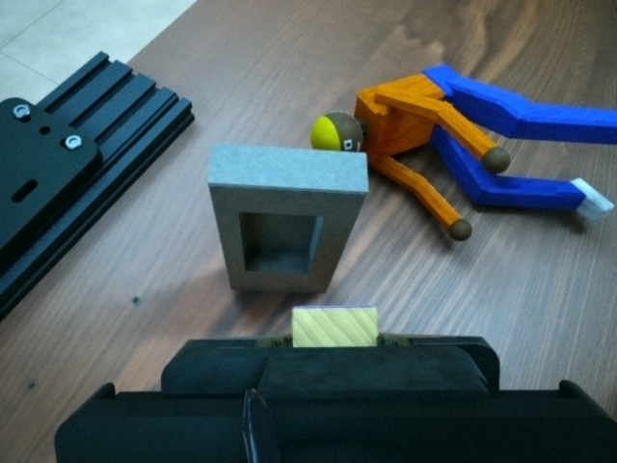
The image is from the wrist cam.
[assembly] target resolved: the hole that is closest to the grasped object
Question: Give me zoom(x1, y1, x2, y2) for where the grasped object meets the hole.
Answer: zoom(190, 120, 530, 460)
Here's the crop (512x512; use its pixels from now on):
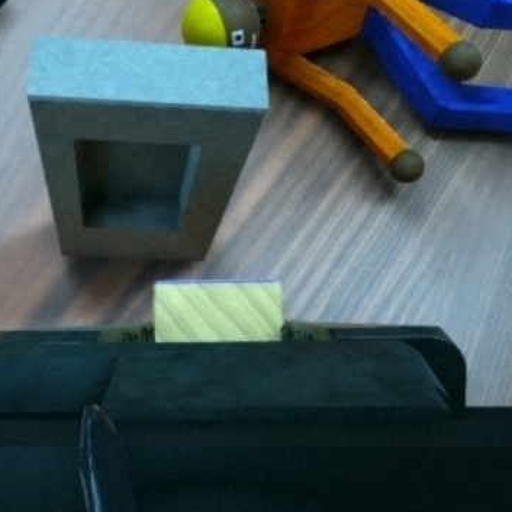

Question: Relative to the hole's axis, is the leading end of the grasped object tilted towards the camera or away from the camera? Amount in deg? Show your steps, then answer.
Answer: Leading end at (220, 308)
10 mm back along its center line: (220, 344)
If it were straight, that would be at (220, 343)
The difference has a component of 0.1 px away from the camera
At about 0.71 px/mm, that's 0.1 / 0.71 = 0.1 mm
Its back end leans asin(0.1 / 10) = 1° that way, so its leading end points towards the camera
Final answer: Towards, 1°

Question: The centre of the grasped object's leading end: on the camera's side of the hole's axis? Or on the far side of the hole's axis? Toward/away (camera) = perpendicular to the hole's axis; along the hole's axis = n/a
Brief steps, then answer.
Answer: Leading end at (220, 308), hole at (134, 192)
Gap along the axis ≈ 32.6 mm
Pushed straight in, it lands at (218, 203)
Its miss has a component of 10.2 px away from the camera
Scale that way ≈ 1.28 px/mm
Offset = 10.2 / 1.28 = 8.0 mm
Final answer: Far side

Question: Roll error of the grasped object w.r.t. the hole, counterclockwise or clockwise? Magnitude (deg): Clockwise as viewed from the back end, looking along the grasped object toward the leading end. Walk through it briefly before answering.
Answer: Across its leading end, its midline runs from (165, 309) to (275, 307)
Matched to the hole, that would run from (165, 307) to (273, 310)
So it's rolled about 10° counterclockwise
Final answer: Counterclockwise, 10°

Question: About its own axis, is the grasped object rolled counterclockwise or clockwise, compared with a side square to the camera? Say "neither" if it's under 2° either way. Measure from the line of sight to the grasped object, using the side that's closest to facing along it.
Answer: neither

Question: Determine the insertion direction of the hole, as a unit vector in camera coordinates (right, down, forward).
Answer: [0.01, -0.90, 0.43]

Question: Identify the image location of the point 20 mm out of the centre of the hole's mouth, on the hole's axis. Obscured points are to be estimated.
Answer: (131, 256)

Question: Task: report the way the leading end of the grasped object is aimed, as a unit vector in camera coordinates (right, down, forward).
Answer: [0.00, -0.91, 0.42]

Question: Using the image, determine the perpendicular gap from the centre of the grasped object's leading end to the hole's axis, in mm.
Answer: 26.8 mm
